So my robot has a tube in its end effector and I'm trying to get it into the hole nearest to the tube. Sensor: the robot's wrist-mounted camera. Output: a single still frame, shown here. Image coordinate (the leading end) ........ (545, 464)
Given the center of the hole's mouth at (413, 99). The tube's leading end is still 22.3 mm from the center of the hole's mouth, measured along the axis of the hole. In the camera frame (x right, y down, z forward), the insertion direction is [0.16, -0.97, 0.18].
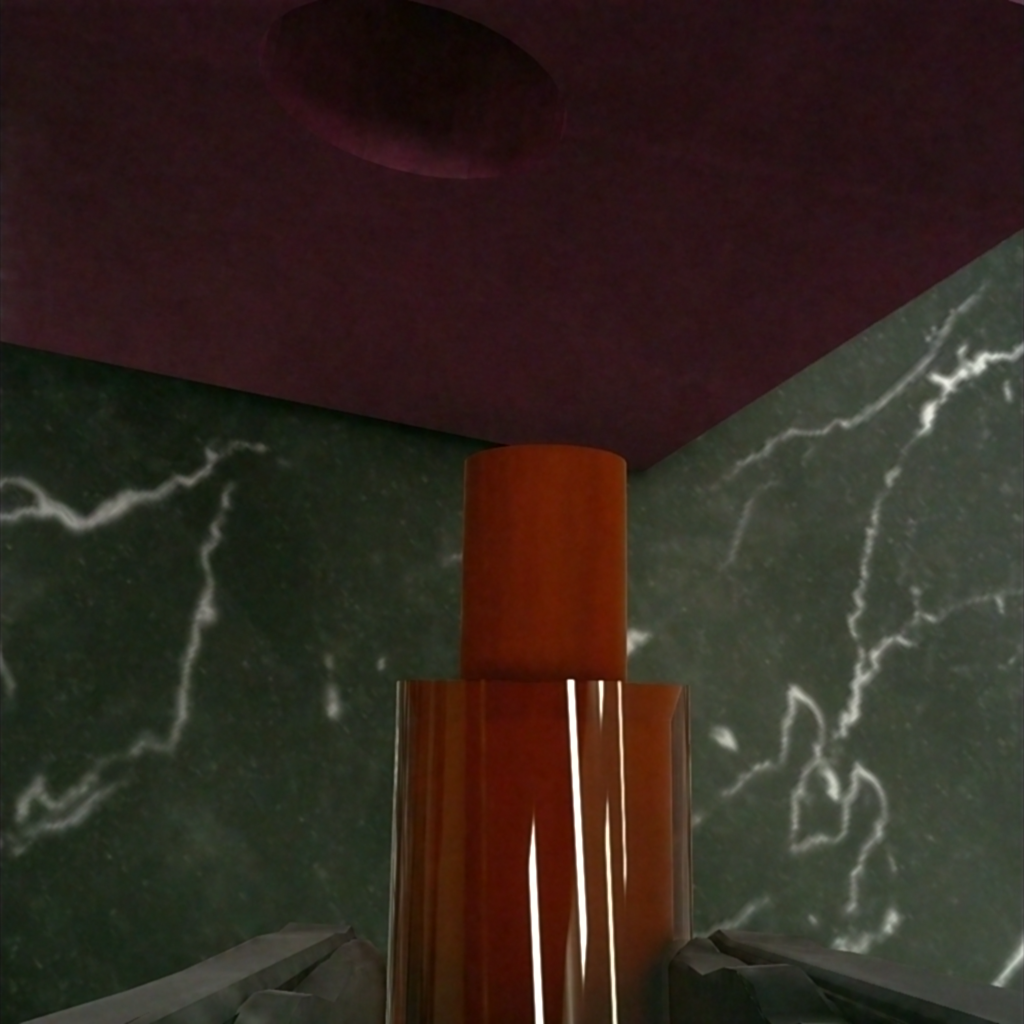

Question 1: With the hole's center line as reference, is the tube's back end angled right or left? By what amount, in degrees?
8° right
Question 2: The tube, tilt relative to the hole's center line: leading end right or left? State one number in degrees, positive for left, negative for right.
8
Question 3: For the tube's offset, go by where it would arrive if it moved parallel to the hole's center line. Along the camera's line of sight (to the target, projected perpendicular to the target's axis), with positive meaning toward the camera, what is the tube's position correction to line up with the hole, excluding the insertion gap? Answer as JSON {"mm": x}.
{"mm": -3.7}
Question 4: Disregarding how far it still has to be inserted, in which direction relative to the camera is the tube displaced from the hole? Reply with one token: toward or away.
toward
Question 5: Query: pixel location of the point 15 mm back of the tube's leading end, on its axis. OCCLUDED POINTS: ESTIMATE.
(542, 738)
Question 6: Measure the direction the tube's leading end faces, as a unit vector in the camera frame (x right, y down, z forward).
[0.02, -0.98, 0.18]
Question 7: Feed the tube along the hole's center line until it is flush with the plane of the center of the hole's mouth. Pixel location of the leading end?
(603, 105)
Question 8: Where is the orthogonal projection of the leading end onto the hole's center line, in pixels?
(346, 442)
